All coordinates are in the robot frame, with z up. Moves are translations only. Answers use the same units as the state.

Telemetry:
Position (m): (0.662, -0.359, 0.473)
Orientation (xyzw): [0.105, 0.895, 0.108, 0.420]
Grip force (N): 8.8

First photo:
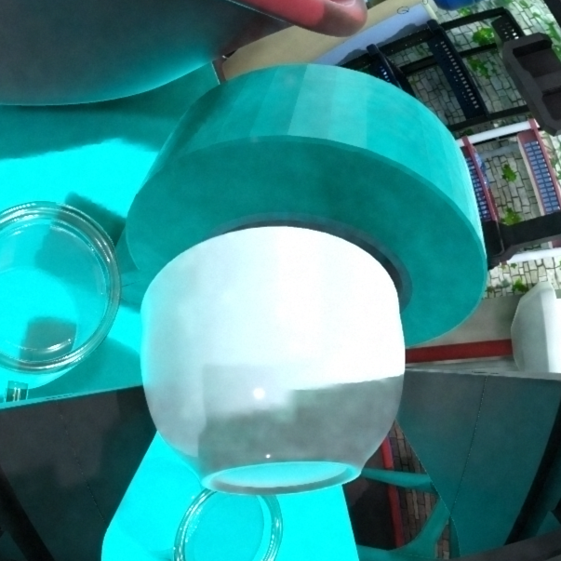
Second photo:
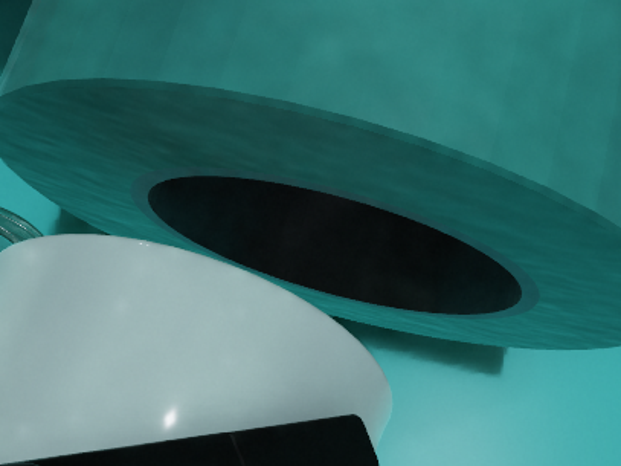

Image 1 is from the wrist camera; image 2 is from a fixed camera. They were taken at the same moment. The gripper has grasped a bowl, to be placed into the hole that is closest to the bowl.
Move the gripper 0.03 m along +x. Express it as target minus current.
(0.030, 0.000, 0.000)
